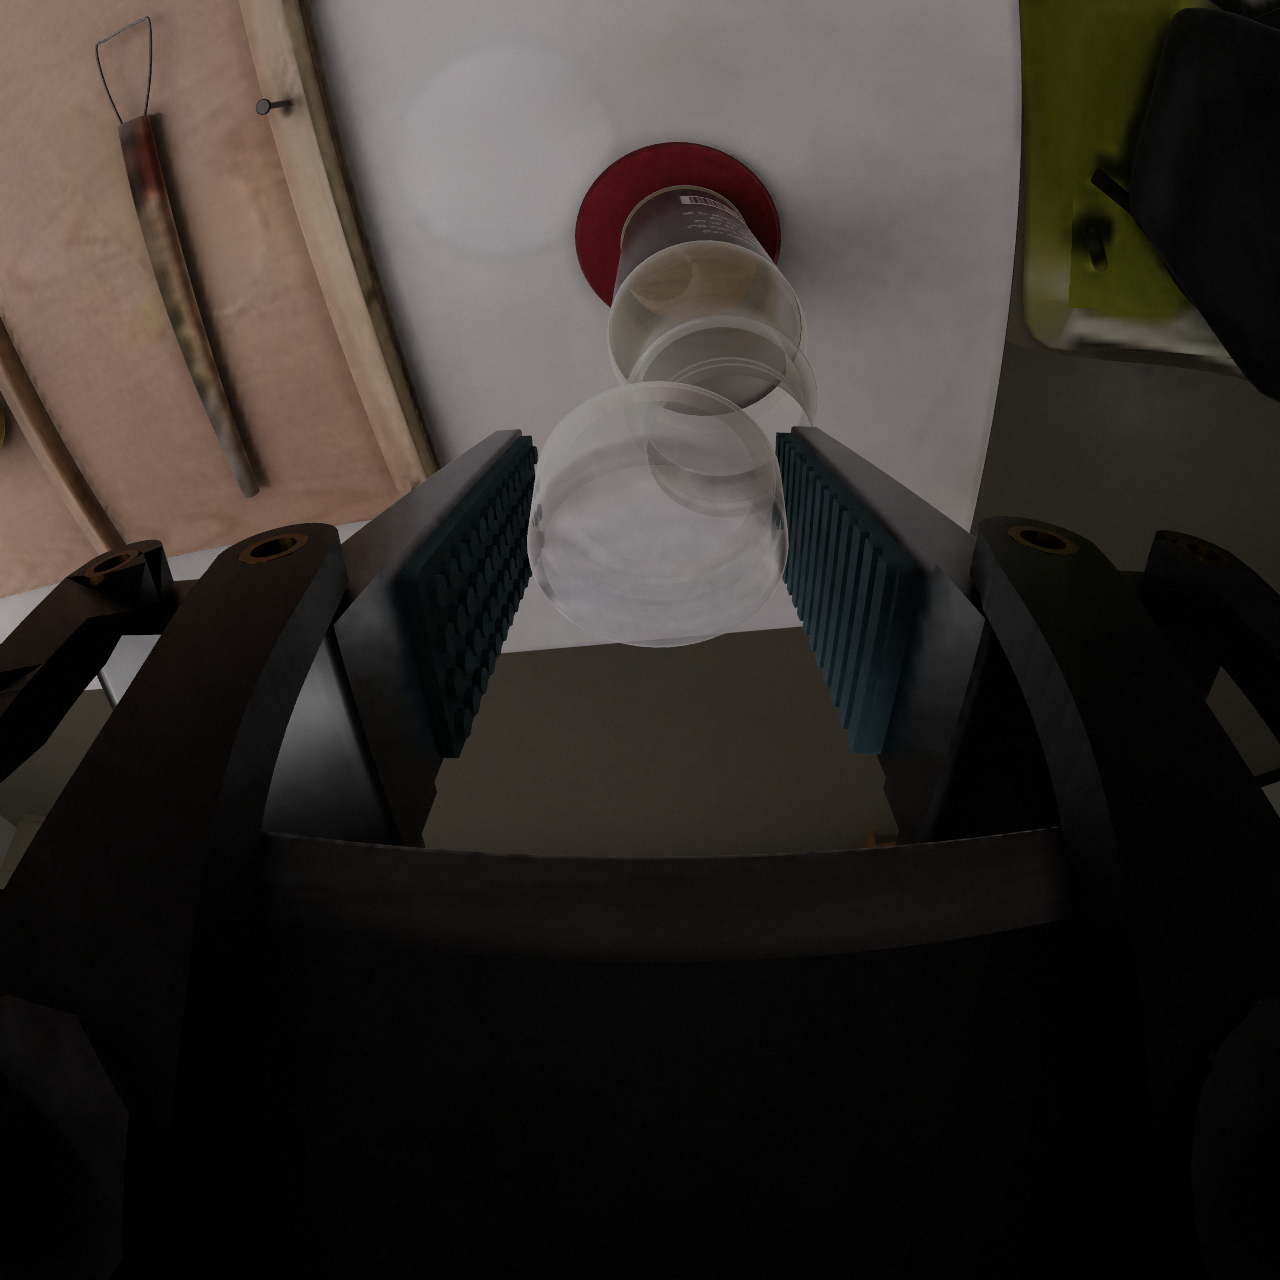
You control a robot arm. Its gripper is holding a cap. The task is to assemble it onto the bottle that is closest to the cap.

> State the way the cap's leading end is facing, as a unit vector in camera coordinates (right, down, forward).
[0.03, -0.74, 0.67]

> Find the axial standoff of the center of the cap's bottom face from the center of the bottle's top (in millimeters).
16

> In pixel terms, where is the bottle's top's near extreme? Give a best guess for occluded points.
(723, 364)

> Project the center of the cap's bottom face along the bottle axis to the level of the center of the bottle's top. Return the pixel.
(657, 442)

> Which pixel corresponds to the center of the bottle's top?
(729, 443)

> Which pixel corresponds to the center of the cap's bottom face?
(658, 488)

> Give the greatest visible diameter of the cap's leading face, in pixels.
243

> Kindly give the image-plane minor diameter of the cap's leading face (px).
200

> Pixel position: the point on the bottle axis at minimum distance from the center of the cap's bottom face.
(738, 489)

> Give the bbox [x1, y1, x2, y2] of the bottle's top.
[644, 366, 813, 510]

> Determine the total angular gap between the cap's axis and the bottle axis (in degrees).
1
